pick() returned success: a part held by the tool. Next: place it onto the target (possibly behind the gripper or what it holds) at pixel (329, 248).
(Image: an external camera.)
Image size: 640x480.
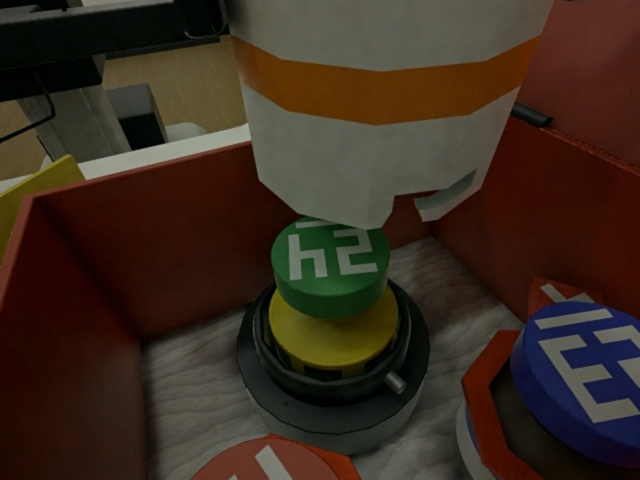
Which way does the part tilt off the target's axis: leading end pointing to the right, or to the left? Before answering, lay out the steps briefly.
Leading end at (367, 148)
30 mm back along its center line: (376, 31)
If it were straight, that would be at (371, 28)
The difference has a component of 4.2 px to the right
At about 4.52 px/mm, that's 4.2 / 4.52 = 0.9 mm
Its upper end leans asin(0.9 / 30) = 2° that way, so its leading end points to the left
So: left

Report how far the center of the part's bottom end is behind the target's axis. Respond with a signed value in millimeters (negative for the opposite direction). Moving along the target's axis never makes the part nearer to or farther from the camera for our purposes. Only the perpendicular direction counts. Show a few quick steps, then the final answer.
Leading end at (367, 148), target at (329, 248)
Gap along the axis ≈ 19.0 mm
Pushed straight on, it lands at (365, 202)
Its miss has a component of 45.4 px away from the viewer
Scale that way ≈ 2.15 px/mm
Offset = 45.4 / 2.15 = 21.1 mm
So: 21.1

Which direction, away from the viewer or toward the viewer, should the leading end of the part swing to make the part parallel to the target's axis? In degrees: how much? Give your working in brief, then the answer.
If it were straight, the part would be seen about 62° from end-on
It's seen about 57° from end-on
Its upper end leans 62 - 57 = 5° toward the viewer, so its leading end points away from the viewer
So: 5° toward

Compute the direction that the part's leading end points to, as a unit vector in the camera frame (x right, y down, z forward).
[0.03, 0.67, 0.74]
